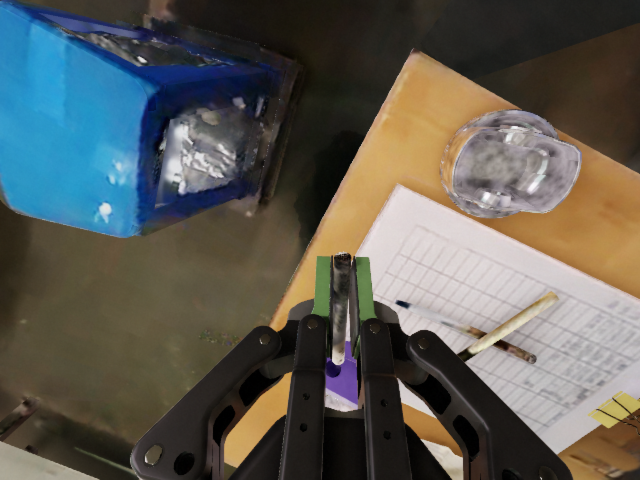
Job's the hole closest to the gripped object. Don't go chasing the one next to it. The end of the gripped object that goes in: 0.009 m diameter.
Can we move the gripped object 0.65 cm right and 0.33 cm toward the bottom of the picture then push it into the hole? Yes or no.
No. That move goes the wrong way. Swing the gripped object's tail end 12° left and 14° toward the bottom of the picture, pivoting on its leading end. Shift the gripped object 0.65 cm left and 0.33 cm toward the bottom of the picture. Then slide it straight in.
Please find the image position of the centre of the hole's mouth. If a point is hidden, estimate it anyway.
[332, 368]
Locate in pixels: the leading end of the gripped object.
[338, 359]
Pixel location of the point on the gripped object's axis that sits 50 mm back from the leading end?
[339, 317]
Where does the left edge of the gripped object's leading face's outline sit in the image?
[331, 358]
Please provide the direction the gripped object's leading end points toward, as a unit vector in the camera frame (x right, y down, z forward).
[0.02, 0.77, 0.64]
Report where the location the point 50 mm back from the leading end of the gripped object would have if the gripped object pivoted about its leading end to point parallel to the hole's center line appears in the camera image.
[322, 336]
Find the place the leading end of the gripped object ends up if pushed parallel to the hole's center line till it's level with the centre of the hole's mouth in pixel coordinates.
[341, 363]
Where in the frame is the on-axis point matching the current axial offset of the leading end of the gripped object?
[329, 364]
